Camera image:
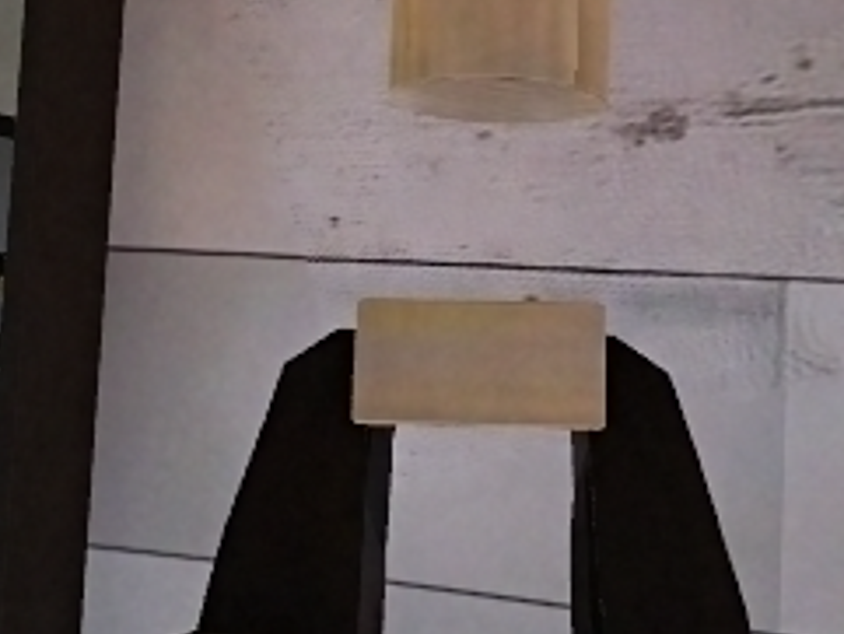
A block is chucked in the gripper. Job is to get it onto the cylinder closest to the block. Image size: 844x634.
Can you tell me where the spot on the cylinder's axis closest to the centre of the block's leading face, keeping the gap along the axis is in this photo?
[487, 315]
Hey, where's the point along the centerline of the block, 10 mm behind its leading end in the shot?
[481, 390]
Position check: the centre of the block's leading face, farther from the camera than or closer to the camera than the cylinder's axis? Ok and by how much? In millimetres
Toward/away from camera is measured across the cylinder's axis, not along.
Unclear from this view: somewhere between 6.0 mm closer and 4.0 mm farther. I'd look again from closer, or from another side.
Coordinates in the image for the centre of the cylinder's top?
[497, 105]
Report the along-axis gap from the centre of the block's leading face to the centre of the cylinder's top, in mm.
27.9
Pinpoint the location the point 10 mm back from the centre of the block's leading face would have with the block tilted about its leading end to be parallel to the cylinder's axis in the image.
[479, 389]
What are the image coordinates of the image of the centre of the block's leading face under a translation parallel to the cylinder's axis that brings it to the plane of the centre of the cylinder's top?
[492, 108]
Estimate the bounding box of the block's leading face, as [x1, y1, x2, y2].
[356, 297, 605, 328]
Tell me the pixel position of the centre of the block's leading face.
[482, 314]
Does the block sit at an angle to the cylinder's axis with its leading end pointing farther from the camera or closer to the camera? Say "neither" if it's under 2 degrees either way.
Farther
